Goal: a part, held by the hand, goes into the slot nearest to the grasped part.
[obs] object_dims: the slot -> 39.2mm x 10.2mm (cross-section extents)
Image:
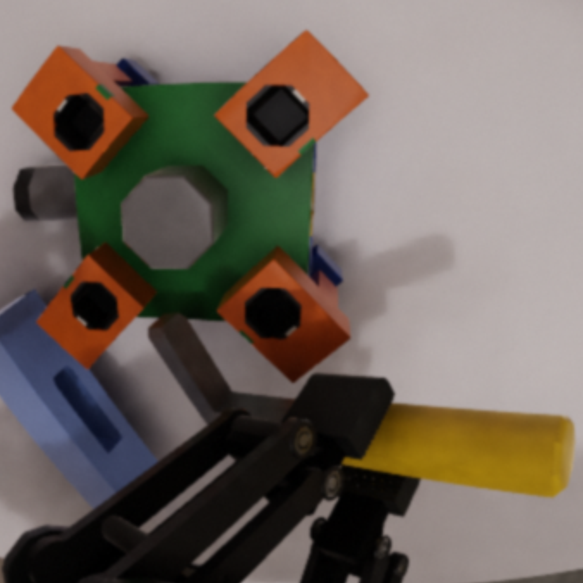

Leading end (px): x=187, y=373
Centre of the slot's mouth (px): x=88, y=409
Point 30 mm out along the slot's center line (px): x=126, y=407
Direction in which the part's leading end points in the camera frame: [-0.75, 0.00, 0.66]
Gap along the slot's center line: 71.7 mm
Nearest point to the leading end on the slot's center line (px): x=201, y=401
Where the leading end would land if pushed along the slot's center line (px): x=77, y=388

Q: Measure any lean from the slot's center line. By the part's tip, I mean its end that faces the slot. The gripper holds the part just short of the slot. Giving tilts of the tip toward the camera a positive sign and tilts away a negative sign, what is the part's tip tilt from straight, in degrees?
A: -5°

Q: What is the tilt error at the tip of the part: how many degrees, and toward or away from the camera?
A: 5° away from the camera

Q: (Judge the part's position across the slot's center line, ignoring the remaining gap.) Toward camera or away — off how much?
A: 4.0 mm toward the camera.

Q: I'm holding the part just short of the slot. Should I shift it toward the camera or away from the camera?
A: I should shift it away from the camera.

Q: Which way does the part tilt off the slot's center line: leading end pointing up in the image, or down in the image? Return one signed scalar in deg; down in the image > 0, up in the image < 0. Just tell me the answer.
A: -8

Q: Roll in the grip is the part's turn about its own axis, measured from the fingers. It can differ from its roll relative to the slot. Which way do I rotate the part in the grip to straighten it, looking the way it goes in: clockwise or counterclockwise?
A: counterclockwise
